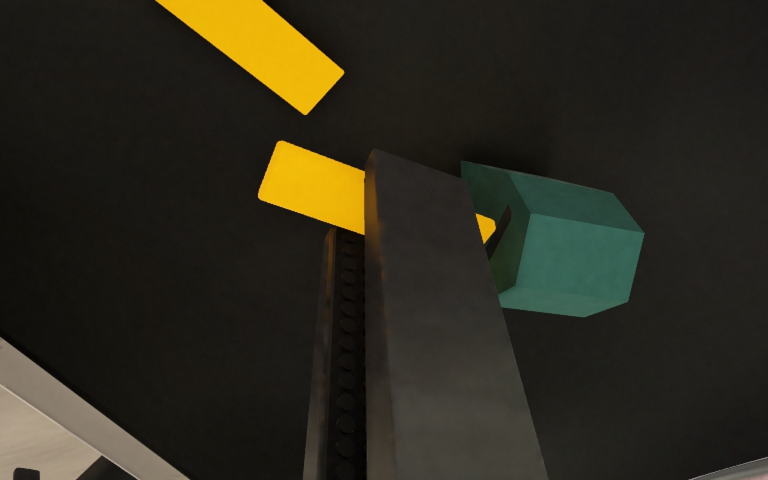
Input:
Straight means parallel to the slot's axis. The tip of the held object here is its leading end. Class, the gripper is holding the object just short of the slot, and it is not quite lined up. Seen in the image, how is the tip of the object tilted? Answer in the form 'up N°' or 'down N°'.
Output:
down 9.9°
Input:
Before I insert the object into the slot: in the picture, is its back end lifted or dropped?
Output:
Lifted
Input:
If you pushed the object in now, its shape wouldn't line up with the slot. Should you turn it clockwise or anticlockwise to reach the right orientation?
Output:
Turn it anticlockwise.
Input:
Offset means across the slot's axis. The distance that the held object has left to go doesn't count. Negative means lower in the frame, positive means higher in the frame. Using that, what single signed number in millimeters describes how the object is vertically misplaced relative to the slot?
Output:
-2.3 mm
